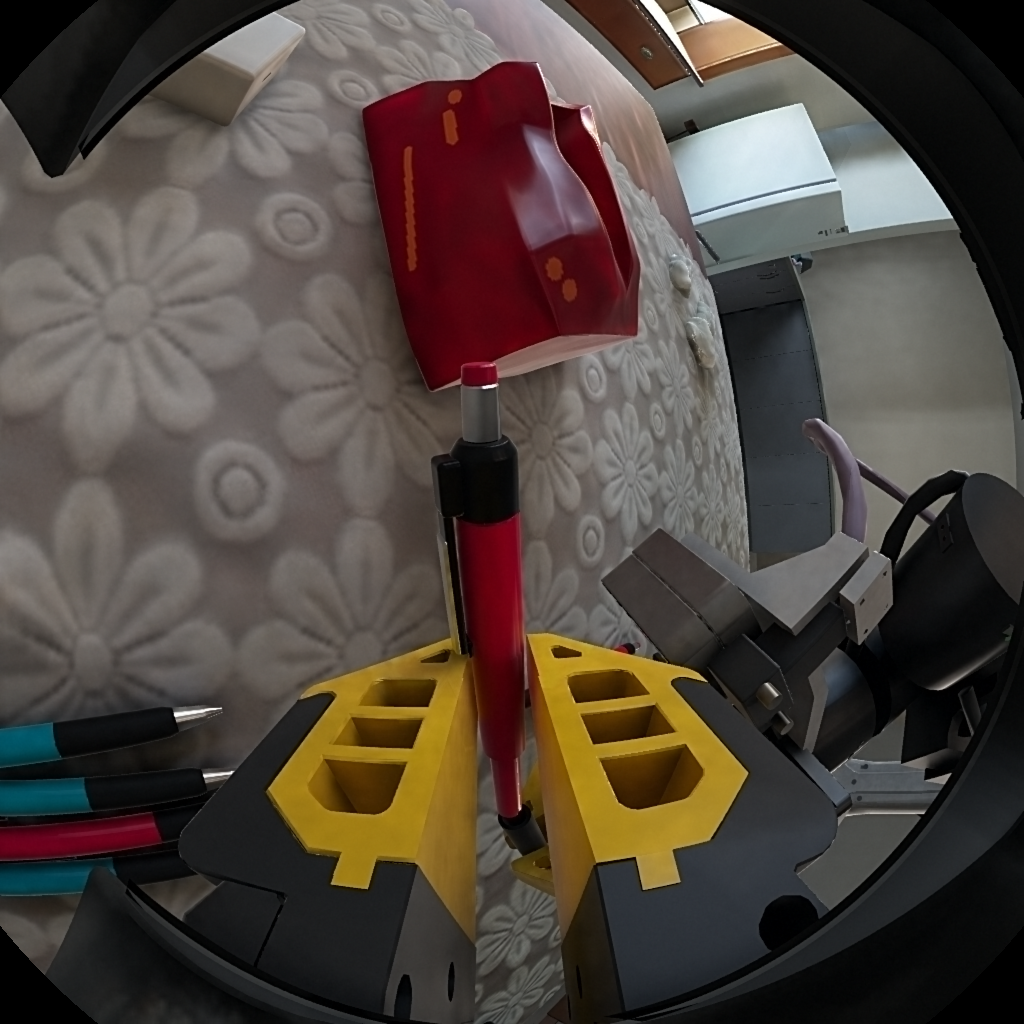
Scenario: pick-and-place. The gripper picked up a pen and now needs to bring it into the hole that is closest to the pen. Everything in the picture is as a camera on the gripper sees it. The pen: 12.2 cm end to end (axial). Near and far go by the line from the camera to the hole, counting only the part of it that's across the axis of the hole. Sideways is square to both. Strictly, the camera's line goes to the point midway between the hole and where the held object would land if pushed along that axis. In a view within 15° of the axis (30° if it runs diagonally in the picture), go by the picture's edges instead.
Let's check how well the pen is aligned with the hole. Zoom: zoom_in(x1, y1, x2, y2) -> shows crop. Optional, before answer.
zoom_in(450, 760, 550, 860)
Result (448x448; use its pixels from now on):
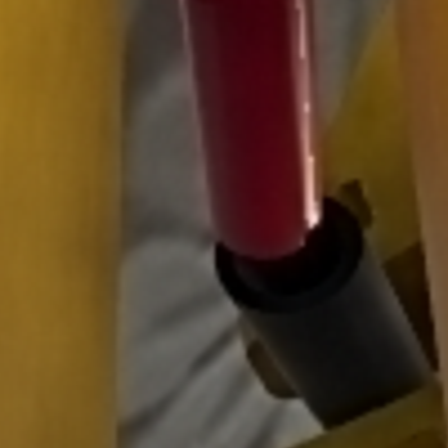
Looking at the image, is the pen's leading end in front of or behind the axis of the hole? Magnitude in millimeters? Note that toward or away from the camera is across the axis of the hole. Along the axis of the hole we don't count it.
0 mm
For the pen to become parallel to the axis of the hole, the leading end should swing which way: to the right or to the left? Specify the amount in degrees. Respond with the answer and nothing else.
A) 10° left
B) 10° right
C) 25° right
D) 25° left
B
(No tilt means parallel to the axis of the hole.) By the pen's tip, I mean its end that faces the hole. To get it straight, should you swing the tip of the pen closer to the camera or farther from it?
closer
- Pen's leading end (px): [265, 211]
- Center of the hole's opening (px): [288, 250]
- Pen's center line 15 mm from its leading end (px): [255, 106]
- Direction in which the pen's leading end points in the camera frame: [0.03, 0.90, 0.43]
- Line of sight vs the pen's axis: 27°
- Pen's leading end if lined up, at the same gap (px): [265, 211]
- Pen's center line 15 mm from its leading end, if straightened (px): [204, 104]
